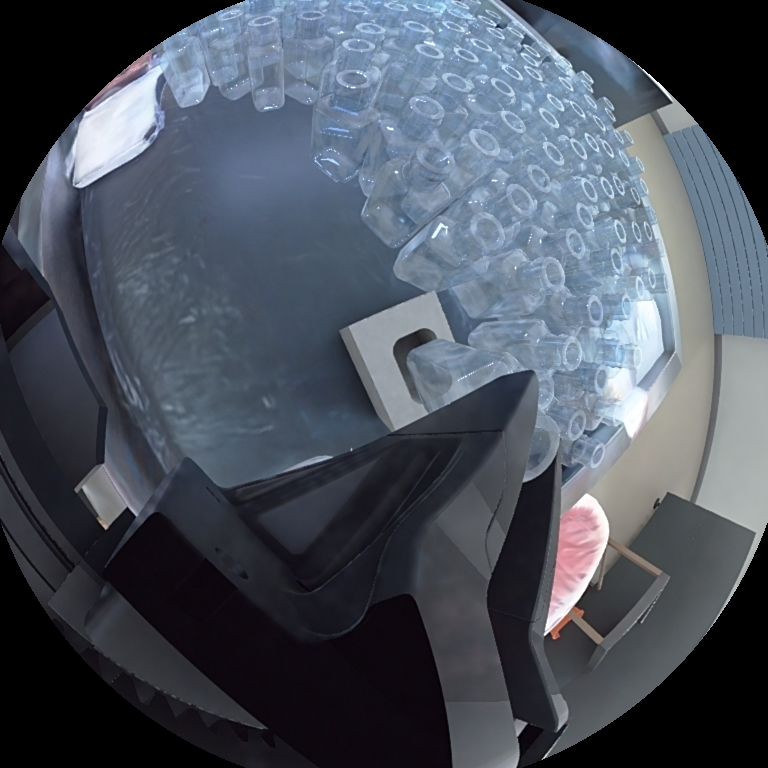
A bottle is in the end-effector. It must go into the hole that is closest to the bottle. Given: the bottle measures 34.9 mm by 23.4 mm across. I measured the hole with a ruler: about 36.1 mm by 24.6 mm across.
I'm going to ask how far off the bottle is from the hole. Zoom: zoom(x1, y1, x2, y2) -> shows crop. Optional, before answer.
zoom(360, 240, 700, 580)
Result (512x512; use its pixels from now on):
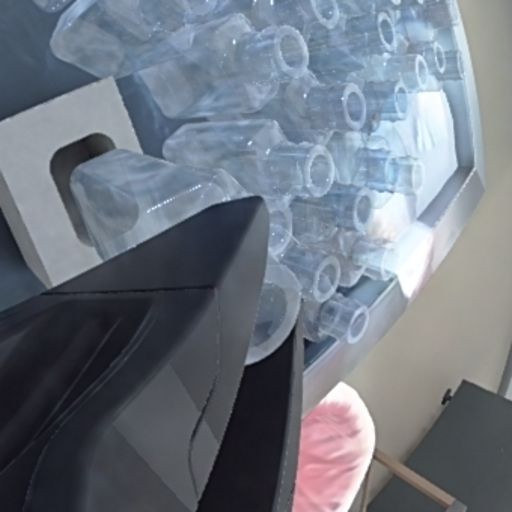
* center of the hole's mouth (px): [96, 190]
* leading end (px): [114, 204]
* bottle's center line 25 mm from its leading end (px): [140, 224]
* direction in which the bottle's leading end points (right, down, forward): [-0.11, -0.24, 0.96]
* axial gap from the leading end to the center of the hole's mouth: 5.2 mm
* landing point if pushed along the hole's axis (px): [107, 202]
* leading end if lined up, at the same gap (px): [102, 192]

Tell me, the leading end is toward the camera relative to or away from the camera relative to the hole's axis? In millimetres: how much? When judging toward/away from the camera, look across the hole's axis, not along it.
5.1 mm away

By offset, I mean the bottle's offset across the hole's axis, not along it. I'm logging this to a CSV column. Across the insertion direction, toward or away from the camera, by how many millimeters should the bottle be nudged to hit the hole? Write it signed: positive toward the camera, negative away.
5.1

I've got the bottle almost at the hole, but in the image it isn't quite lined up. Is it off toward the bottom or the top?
bottom

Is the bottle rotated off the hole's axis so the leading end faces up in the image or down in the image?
up

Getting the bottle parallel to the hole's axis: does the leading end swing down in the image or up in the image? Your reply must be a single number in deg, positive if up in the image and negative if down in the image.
-7

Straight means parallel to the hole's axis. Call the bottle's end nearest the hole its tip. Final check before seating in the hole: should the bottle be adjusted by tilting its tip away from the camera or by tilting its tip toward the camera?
It should be adjusted by tilting its tip 6° toward the camera.

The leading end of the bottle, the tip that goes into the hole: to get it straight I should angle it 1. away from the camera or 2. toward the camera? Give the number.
2

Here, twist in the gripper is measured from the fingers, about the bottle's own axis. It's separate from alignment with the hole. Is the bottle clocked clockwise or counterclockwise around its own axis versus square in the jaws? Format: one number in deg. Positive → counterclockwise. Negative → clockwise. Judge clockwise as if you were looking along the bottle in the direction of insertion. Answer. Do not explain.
-10
